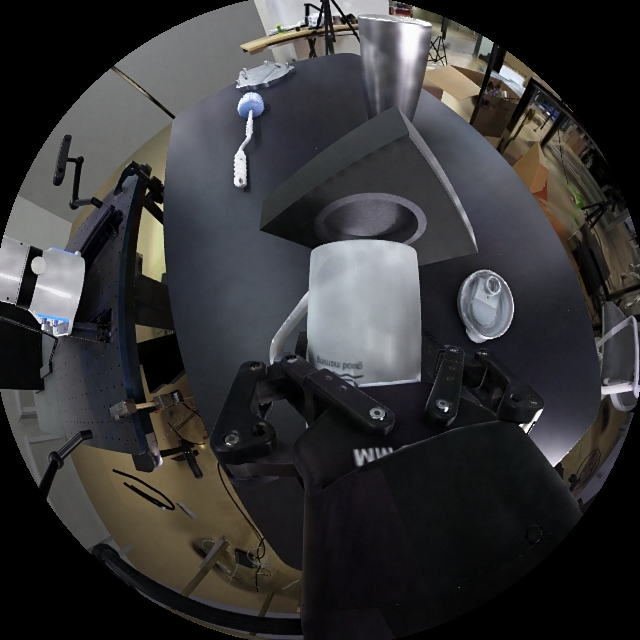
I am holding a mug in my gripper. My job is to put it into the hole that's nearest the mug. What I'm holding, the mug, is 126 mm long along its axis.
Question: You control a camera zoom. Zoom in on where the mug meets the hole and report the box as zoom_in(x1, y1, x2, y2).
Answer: zoom_in(150, 90, 480, 420)
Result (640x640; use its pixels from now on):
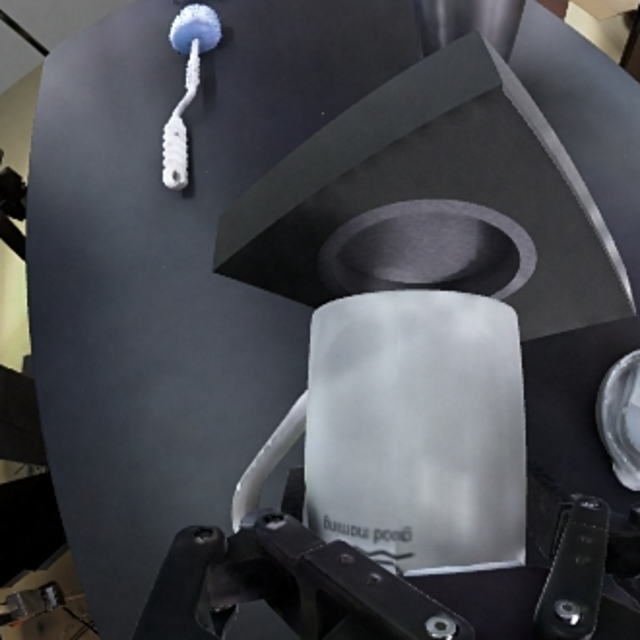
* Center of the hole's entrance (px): (428, 269)
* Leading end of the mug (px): (415, 312)
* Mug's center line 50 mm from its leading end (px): (417, 456)
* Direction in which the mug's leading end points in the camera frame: [-0.02, -0.99, -0.12]
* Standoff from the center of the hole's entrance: 24.2 mm
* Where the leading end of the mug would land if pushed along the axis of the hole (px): (410, 254)
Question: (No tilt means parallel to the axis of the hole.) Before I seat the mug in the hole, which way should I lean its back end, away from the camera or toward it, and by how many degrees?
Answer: Toward the camera, by 14 degrees.
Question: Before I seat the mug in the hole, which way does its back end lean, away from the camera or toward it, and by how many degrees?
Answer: Away from the camera, by 14 degrees.
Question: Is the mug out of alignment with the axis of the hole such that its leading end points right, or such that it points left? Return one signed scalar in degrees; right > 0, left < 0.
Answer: +2
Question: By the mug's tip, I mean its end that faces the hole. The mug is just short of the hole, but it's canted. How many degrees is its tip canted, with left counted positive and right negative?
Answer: -2°
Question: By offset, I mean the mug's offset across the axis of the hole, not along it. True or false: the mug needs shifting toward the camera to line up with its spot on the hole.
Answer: False
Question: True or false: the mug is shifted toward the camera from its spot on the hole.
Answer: True
